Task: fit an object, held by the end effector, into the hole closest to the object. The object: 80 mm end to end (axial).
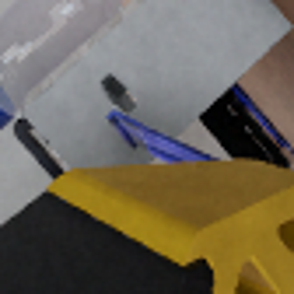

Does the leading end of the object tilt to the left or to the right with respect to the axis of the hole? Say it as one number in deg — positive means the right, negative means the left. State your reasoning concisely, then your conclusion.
Leading end at (121, 128)
20 mm back along its center line: (168, 150)
If it were straight, that would be at (128, 144)
The difference has a component of 41.0 px to the right
At about 4.51 px/mm, that's 41.0 / 4.51 = 9.1 mm
Its back end leans asin(9.1 / 20) = 27° that way, so its leading end points to the left
So: -27
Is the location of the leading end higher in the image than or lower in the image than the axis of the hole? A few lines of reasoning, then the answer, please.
Leading end at (121, 128), hole at (118, 94)
Gap along the axis ≈ 33.9 mm
Pushed straight in, it lands at (111, 108)
Its miss has a component of 13.8 px toward the bottom of the picture
Scale that way ≈ 3.46 px/mm
Offset = 13.8 / 3.46 = 4.0 mm
So: lower
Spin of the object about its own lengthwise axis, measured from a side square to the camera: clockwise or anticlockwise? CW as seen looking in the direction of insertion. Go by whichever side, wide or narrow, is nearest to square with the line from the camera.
clockwise
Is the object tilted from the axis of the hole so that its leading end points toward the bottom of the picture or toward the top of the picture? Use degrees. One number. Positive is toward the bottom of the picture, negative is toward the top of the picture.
-6
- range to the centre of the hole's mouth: 20.7 cm
